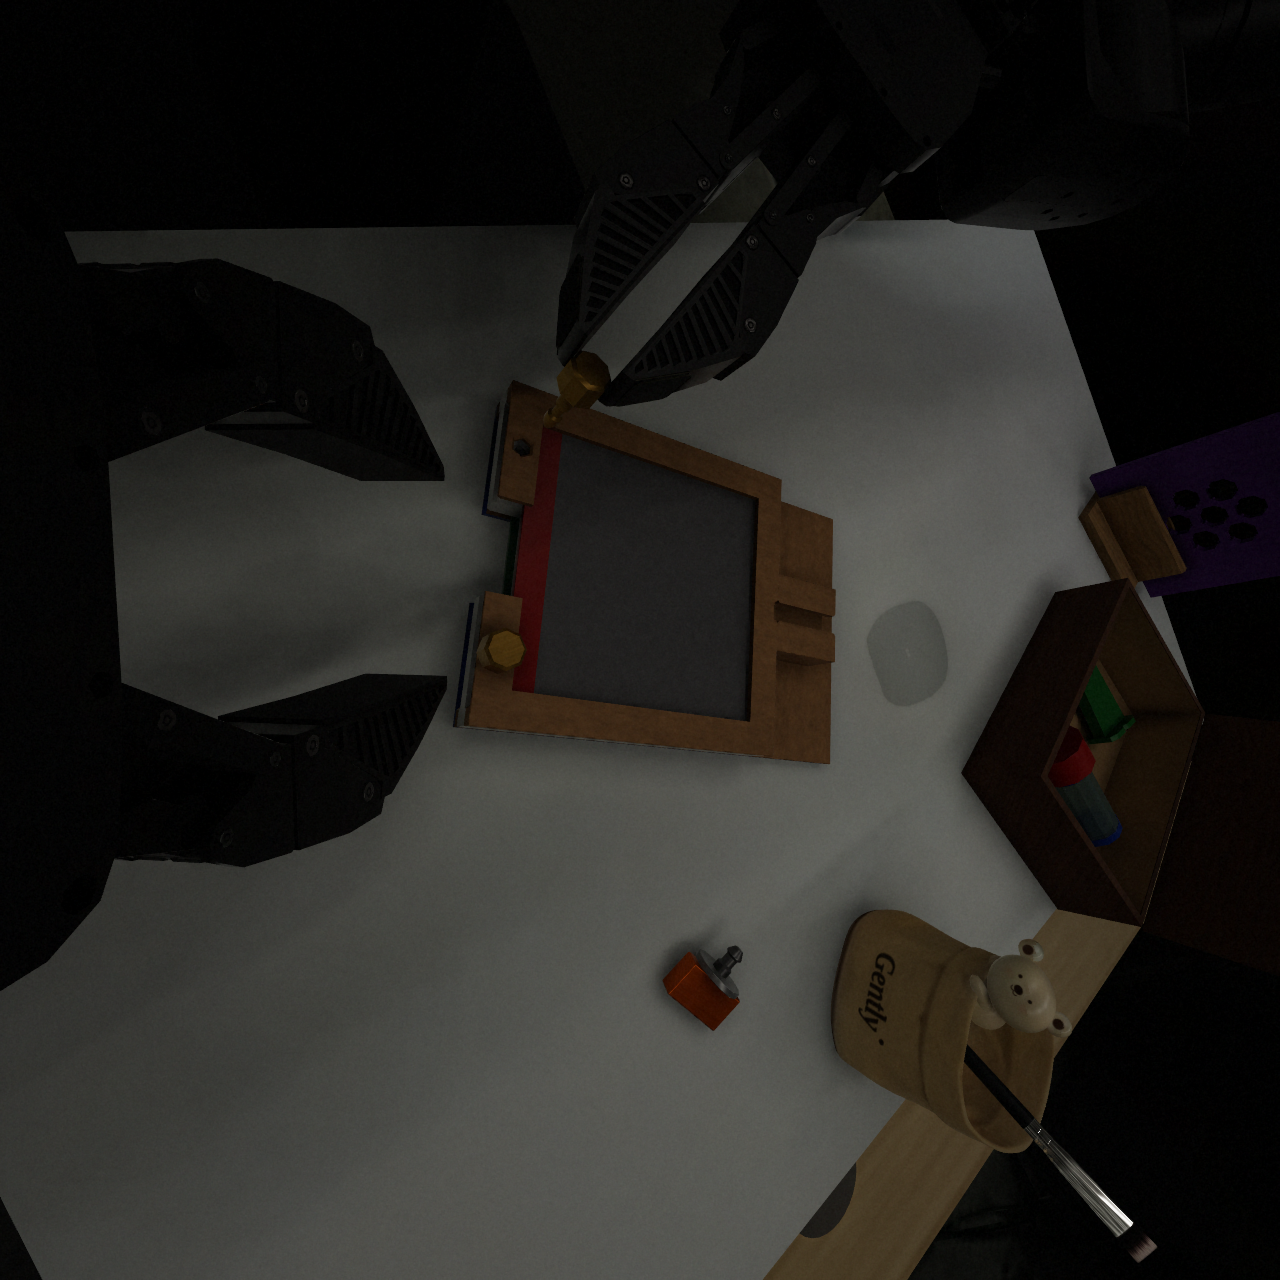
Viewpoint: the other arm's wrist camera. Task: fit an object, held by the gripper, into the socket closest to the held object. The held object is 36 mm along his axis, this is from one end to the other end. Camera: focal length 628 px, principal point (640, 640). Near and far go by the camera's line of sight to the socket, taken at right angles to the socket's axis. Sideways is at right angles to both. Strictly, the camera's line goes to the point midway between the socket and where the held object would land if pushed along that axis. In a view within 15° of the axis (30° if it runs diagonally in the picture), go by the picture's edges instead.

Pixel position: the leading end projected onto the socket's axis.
(541, 422)
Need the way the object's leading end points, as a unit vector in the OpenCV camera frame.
[-0.56, 0.25, 0.79]
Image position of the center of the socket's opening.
(522, 446)
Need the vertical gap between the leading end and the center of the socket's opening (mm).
22.3 mm
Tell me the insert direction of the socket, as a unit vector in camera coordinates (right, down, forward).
[-0.49, 0.14, 0.86]
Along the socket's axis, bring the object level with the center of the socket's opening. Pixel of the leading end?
(526, 448)
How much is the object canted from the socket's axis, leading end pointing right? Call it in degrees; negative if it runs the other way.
0
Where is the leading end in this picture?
(546, 425)
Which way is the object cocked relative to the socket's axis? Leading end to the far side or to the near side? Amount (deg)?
near side, 8 degrees
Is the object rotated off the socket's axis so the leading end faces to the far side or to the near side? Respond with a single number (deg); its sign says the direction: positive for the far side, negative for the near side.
-8
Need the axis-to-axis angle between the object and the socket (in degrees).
8 degrees
